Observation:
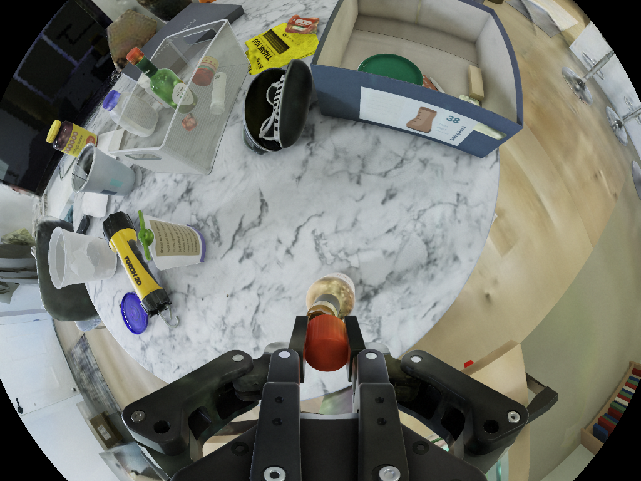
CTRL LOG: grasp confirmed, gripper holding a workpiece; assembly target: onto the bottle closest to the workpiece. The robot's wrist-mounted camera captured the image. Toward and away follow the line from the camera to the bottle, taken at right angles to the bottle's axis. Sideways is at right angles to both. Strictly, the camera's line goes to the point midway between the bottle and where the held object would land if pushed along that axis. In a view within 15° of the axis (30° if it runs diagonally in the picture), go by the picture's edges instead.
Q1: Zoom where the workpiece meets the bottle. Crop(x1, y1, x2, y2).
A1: crop(270, 290, 370, 390)
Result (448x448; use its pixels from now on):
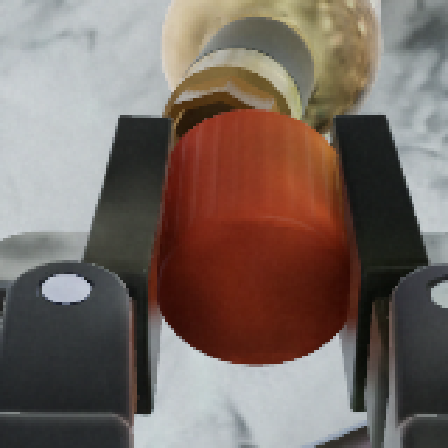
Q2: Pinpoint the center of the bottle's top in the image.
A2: (217, 154)
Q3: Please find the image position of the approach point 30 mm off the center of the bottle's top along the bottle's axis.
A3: (181, 222)
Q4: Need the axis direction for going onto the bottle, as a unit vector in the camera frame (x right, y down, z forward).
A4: [0.13, 0.07, 0.99]
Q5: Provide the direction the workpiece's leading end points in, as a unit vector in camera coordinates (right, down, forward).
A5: [0.03, -0.17, 0.98]
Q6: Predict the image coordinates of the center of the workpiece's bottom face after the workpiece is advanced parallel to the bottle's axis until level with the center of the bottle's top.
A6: (266, 153)
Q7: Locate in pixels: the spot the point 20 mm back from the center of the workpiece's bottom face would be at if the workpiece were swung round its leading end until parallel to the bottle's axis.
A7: (236, 240)
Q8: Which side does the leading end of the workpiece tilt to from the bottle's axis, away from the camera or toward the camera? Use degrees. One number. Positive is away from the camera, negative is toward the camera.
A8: -11
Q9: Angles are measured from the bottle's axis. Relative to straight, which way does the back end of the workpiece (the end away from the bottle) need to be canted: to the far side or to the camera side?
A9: Camera side
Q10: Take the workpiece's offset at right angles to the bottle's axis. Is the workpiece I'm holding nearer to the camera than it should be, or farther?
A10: It's nearer than it should be.
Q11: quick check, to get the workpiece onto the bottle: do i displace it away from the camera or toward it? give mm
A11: away from the camera, 3.0 mm
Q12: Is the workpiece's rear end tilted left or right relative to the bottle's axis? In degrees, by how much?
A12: right, 10°
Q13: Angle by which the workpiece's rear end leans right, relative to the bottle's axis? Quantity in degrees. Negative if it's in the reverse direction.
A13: +10
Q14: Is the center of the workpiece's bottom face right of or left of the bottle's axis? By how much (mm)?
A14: right, 6.4 mm
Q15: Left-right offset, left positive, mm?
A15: -6.4 mm
